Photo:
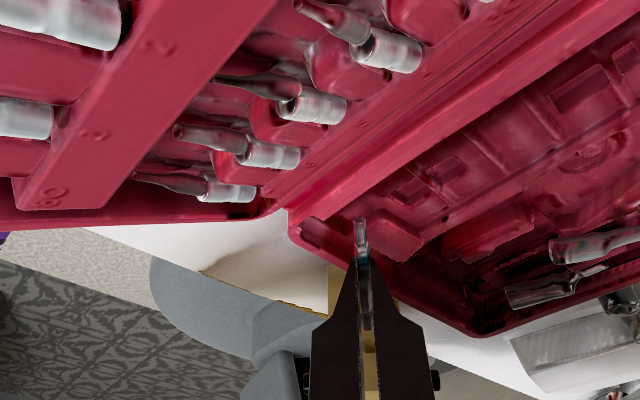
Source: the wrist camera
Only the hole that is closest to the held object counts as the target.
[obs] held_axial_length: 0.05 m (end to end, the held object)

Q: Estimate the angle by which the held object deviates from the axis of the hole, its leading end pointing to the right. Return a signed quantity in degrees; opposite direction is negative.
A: -1
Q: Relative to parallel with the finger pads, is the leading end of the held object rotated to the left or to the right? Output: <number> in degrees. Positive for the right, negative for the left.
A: -1
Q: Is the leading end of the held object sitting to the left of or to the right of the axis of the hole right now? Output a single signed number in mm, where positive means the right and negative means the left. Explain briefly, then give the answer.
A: Leading end at (367,326), hole at (369,345)
Gap along the axis ≈ 18.0 mm
Pushed straight in, it lands at (369,346)
Its miss has a component of 0.1 px to the right
Scale that way ≈ 2.52 px/mm
Offset = 0.1 / 2.52 = 0.0 mm
Answer: 0.0
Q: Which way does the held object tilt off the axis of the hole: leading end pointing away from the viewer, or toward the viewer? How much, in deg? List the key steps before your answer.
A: Leading end at (367,326)
50 mm back along its center line: (361,219)
If it were straight, that would be at (360,248)
The difference has a component of 32.4 px away from the viewer
At about 2.7 px/mm, that's 32.4 / 2.7 = 12.0 mm
Its back end leans asin(12.0 / 50) = 14° that way, so its leading end points toward the viewer
Answer: 14° toward
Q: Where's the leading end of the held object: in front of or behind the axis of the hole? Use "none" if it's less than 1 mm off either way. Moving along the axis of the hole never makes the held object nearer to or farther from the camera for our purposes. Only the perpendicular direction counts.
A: none
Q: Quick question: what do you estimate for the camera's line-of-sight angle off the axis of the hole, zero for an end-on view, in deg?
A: 23
